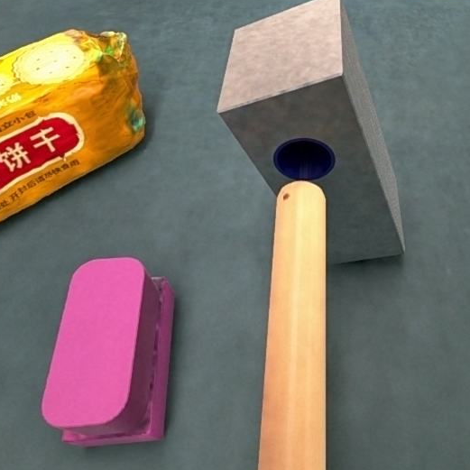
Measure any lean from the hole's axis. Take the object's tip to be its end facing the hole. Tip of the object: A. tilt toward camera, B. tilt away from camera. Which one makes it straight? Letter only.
B
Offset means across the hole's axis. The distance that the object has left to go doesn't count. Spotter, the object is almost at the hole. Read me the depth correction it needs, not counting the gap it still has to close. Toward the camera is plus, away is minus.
-5 mm
